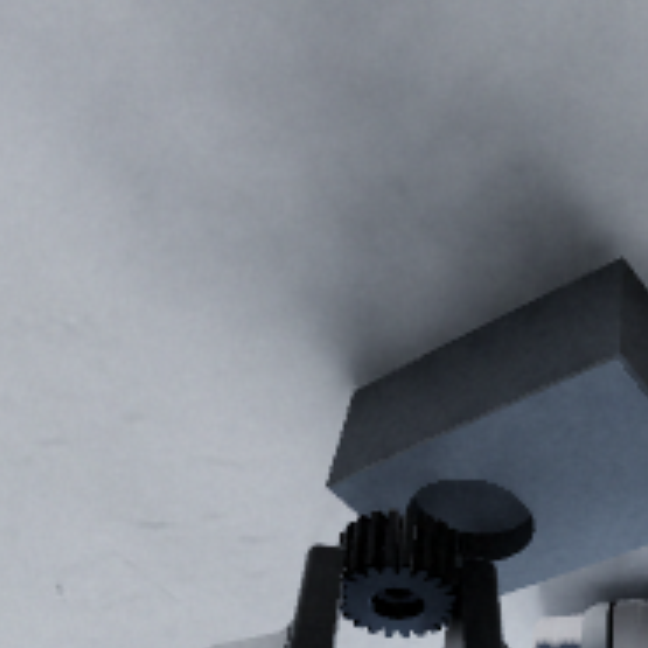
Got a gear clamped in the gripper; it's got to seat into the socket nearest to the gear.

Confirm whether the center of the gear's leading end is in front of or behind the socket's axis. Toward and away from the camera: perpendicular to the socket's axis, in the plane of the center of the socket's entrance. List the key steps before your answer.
Leading end at [401, 546], socket at [469, 522]
Gap along the axis ≈ 10.4 mm
Pushed straight in, it lands at [411, 500]
Its miss has a component of 10.6 px toward the viewer
Scale that way ≈ 3.58 px/mm
Offset = 10.6 / 3.58 = 3.0 mm
=> in front
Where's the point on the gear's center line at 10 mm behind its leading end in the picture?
[397, 595]
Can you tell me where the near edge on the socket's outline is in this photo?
[479, 480]
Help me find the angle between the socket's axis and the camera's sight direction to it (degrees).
51
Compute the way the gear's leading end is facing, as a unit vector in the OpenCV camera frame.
[0.01, -0.78, 0.63]
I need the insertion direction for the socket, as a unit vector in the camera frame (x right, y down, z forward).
[0.10, -0.76, 0.64]
